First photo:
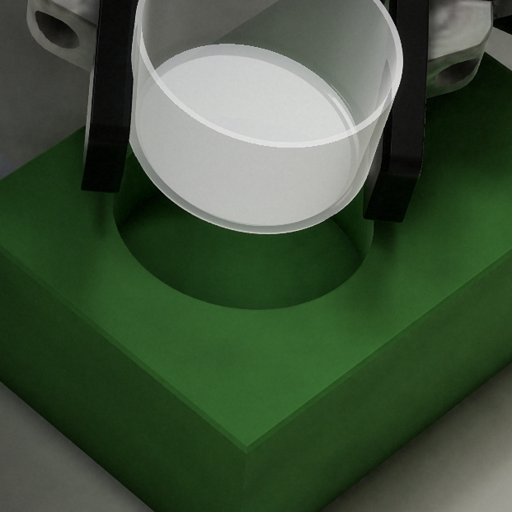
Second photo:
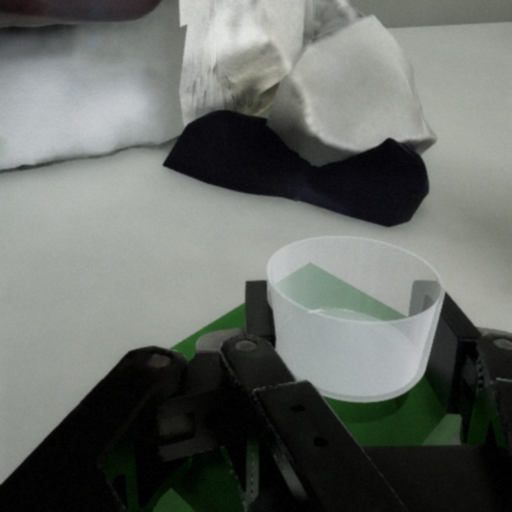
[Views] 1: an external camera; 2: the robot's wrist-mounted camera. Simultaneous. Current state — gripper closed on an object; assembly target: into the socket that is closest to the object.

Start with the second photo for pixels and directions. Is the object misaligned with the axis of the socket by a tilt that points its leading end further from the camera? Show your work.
If it were straight, the object would be seen about 48° from end-on
It's seen about 52° from end-on
Its tail end leans 52 - 48 = 4° further from the camera, so its leading end points nearer to the camera
Answer: no
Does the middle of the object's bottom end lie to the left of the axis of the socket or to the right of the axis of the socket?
right
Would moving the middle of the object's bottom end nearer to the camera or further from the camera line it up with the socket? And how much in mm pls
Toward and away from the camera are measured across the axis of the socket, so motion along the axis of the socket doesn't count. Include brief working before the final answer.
The second photo: leading end at (344, 353), socket at (334, 362)
The first photo: leading end at (246, 140), socket at (243, 210)
Let g be the gap along the axis, d the offset away from the second photo's camera, and s the offset to the right in the second photo
s ≈ 2.4 mm
In the second photo it looks 3.2 mm out along the axis: 0.73 g + 0.69 d - 0.01 s = 3.2
In the first photo it looks 12.3 mm out along the axis: 0.68 g - 0.71 d + 0.19 s = 12.3
Solving: g = 10.6 mm, d = -6.5 mm
Answer: 6.5 mm further
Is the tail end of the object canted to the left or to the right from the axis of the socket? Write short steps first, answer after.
Leading end at (344, 353)
20 mm back along its center line: (351, 295)
If it were straight, that would be at (358, 299)
The difference has a component of 8.0 px to the left
At about 3.8 px/mm, that's 8.0 / 3.8 = 2.1 mm
Its tail end leans asin(2.1 / 20) = 6° that way, so its leading end points to the right
Answer: left
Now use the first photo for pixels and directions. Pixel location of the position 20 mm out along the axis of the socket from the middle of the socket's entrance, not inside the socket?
(250, 131)
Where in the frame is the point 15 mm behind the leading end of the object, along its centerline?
(258, 86)
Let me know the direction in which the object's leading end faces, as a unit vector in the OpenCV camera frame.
[-0.18, 0.59, 0.79]
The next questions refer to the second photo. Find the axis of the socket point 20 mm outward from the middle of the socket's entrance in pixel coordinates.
(346, 312)
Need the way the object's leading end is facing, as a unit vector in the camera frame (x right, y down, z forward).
[-0.01, 0.87, 0.49]
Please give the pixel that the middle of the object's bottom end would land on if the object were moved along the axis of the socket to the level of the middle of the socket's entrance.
(338, 379)
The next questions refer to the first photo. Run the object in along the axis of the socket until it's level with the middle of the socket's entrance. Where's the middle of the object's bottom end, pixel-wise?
(242, 181)
